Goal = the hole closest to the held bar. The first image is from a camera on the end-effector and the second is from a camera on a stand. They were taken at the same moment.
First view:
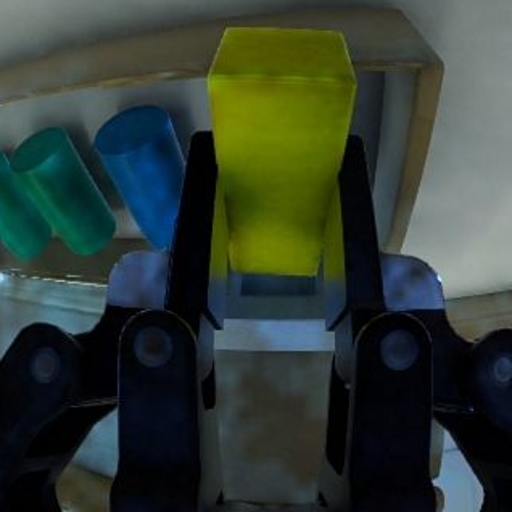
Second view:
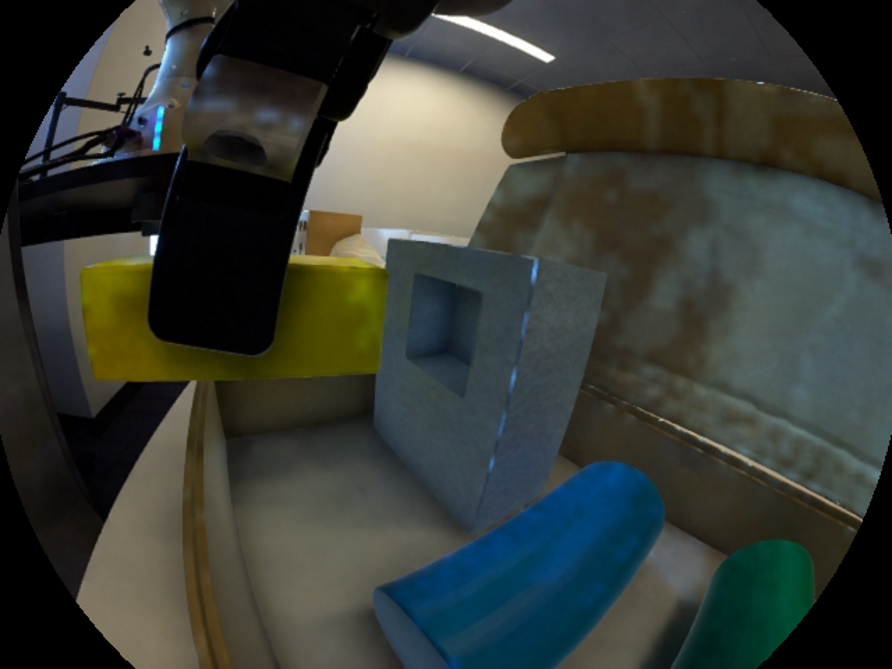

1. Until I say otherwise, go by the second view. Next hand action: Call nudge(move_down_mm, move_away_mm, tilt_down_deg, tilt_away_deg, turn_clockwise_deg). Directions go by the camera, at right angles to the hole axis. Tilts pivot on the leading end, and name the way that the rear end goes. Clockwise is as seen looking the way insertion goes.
nudge(5.4, -0.2, 2, -6, 0)

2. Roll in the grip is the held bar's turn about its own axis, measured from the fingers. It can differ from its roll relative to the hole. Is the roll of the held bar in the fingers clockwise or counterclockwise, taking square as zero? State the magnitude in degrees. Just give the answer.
2 degrees clockwise

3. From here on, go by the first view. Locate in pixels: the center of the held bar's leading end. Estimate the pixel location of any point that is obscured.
(275, 244)

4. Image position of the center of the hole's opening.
(275, 262)

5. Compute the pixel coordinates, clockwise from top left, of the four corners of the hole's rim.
(238, 232), (315, 231), (317, 295), (230, 295)

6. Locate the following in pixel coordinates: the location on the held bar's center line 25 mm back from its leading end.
(277, 186)

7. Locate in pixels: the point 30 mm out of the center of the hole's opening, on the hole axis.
(265, 205)

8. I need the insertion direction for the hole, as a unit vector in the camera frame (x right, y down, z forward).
[0.10, 0.68, 0.73]

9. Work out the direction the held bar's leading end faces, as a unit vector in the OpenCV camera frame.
[-0.01, 0.67, 0.74]

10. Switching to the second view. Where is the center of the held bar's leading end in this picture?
(368, 309)

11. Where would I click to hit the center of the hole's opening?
(437, 330)

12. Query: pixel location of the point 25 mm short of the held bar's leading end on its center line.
(254, 309)

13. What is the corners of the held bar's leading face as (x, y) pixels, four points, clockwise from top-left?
(360, 258), (391, 269), (381, 375), (353, 337)

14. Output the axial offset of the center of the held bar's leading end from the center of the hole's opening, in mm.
18

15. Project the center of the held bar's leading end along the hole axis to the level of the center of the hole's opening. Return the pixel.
(435, 308)

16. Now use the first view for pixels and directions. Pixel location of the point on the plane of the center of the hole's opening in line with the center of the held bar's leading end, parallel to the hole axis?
(279, 275)
